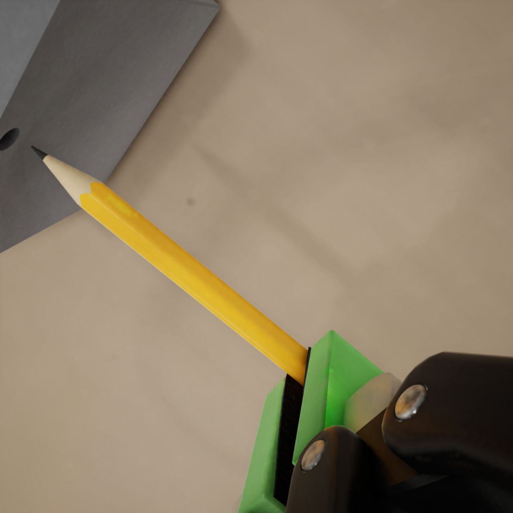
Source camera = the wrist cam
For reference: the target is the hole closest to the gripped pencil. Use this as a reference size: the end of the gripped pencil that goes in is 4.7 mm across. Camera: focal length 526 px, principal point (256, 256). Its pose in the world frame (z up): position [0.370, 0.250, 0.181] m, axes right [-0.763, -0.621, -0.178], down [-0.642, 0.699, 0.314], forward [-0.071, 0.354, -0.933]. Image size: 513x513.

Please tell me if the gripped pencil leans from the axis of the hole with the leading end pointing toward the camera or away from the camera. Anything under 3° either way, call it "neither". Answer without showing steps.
neither

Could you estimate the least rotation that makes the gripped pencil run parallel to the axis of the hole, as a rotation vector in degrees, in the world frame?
[0, 1, 0]

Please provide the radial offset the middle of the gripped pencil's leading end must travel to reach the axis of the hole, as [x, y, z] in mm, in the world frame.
[0.0, -0.1, 4.2]

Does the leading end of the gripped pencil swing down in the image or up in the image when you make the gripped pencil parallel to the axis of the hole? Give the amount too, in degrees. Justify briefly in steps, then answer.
Leading end at (30, 145)
50 mm back along its center line: (213, 293)
If it were straight, that would be at (212, 295)
The difference has a component of 2.5 px up in the image
At about 4.57 px/mm, that's 2.5 / 4.57 = 0.5 mm
Its rear end leans asin(0.5 / 50) = 1° that way, so its leading end points down in the image
Final answer: Up, 1°

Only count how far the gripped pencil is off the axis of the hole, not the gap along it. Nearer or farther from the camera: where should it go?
nearer

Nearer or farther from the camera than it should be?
farther

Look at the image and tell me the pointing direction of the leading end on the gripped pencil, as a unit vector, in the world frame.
[1.00, 0.00, 0.03]

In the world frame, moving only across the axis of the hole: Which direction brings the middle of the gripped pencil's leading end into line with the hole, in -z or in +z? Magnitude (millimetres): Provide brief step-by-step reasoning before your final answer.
Move down in the image ≈ 1.9 mm, along [0.00, 0.89, 0.46]
Move away from the camera ≈ -3.8 mm, along [0.00, 0.46, -0.89]
z: 1.9 × 0.46 + -3.8 × -0.89 = 4.3 mm
Final answer: +z, 4.3 mm
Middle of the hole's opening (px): (8, 139)
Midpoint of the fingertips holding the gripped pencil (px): (334, 389)
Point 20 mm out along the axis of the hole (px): (85, 202)
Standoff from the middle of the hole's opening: 2.6 mm
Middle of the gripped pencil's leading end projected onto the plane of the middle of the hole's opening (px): (20, 137)
